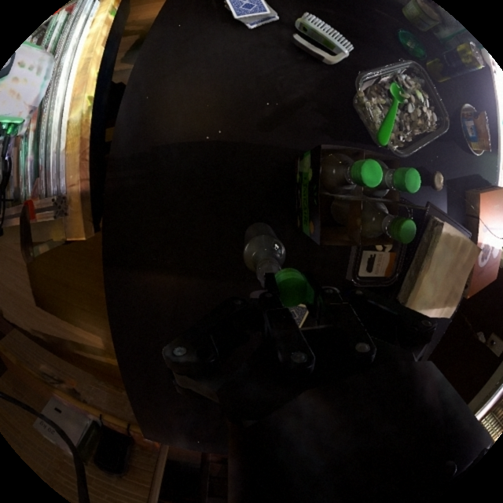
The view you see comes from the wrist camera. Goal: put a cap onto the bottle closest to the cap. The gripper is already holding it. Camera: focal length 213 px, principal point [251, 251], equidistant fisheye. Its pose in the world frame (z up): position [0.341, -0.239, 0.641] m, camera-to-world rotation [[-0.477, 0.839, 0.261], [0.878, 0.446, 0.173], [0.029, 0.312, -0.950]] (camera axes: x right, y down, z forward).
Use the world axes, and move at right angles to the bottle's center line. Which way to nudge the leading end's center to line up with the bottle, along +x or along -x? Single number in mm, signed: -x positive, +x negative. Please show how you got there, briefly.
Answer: Move right ≈ -12.6 mm, along [-0.74, 0.67, 0.00]
Move to the far side ≈ 4.4 mm, along [0.67, 0.74, 0.00]
x: -12.6 × -0.74 + 4.4 × 0.67 = 12.3 mm
Answer: -12.3

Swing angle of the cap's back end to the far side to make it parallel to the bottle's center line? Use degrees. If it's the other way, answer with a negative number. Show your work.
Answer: Leading end at [287, 282]
10 mm back along its center line: [290, 288]
If it were straight, that would be at [290, 288]
The difference has a component of 0.1 px to the near side
At about 1.15 px/mm, that's 0.1 / 1.15 = 0.1 mm
Its back end leans asin(0.1 / 10) = 1° that way, so its leading end points to the far side
Answer: 1

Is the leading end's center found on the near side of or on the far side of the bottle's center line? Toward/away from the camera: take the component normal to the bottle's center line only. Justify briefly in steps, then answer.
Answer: Leading end at [287, 282], bottle at [271, 280]
Gap along the axis ≈ 21.7 mm
Pushed straight on, it lands at [283, 271]
Its miss has a component of 4.5 px to the near side
Scale that way ≈ 1.01 px/mm
Offset = 4.5 / 1.01 = 4.5 mm
Answer: near side

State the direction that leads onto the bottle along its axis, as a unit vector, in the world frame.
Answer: [0.00, 0.00, -1.00]

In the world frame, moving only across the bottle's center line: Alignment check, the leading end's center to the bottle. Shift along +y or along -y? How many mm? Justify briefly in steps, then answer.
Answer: Move right ≈ -12.6 mm, along [-0.74, 0.67, 0.00]
Move to the far side ≈ 4.4 mm, along [0.67, 0.74, 0.00]
y: -12.6 × 0.67 + 4.4 × 0.74 = -5.2 mm
Answer: -y, 5.2 mm

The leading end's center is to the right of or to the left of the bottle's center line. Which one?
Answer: right

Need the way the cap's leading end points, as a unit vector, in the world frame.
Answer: [0.00, 0.01, -1.00]

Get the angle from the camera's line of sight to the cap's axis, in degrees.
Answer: 28 deg

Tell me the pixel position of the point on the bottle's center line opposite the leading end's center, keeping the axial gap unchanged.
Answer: [274, 292]
